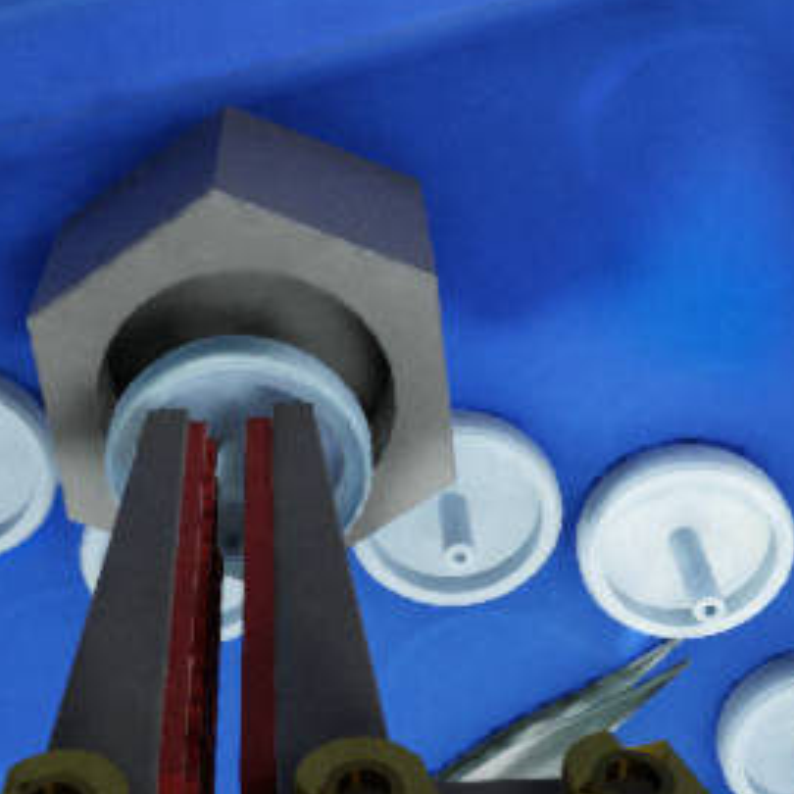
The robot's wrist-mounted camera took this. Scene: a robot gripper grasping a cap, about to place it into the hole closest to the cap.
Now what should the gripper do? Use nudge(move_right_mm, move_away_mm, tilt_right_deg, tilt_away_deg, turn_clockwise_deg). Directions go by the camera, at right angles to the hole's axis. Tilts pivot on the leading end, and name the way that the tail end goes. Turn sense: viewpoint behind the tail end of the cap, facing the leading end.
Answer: nudge(0.3, -2.9, 0, -3, 0)

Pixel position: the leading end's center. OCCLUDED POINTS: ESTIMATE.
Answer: (240, 441)

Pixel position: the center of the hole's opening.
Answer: (245, 404)

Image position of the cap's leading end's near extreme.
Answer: (249, 334)

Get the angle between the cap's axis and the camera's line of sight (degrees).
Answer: 35°

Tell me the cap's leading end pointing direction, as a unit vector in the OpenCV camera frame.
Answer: [0.03, -0.40, 0.92]

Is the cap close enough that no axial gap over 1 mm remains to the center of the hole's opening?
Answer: No

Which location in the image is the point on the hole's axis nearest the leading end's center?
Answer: (244, 421)

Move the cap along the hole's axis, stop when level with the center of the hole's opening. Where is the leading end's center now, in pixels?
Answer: (241, 424)

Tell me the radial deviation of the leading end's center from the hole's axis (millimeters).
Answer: 2.9 mm
